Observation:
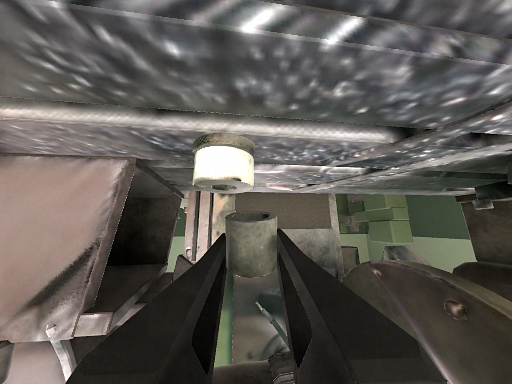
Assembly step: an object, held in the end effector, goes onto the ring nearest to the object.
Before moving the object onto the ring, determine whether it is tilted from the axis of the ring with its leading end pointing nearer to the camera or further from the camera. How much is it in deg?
16° nearer
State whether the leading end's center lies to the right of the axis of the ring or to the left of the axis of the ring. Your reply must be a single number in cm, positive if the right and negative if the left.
1.84
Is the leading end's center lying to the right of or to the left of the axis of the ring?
right
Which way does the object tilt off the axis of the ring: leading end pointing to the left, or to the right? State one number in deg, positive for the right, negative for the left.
-2
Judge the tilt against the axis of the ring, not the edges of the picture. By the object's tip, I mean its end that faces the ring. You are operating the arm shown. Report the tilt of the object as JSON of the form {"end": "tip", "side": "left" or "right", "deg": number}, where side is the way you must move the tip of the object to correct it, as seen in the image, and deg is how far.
{"end": "tip", "side": "right", "deg": 2}
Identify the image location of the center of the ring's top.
(224, 187)
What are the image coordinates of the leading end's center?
(251, 215)
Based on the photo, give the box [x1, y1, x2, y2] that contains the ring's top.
[192, 179, 253, 193]
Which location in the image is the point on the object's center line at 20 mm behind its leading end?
(251, 244)
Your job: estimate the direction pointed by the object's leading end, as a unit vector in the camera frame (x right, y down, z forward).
[-0.01, -1.00, -0.07]
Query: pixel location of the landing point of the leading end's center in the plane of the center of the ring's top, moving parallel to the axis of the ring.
(251, 187)
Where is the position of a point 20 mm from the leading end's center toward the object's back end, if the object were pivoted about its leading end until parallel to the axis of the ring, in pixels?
(251, 247)
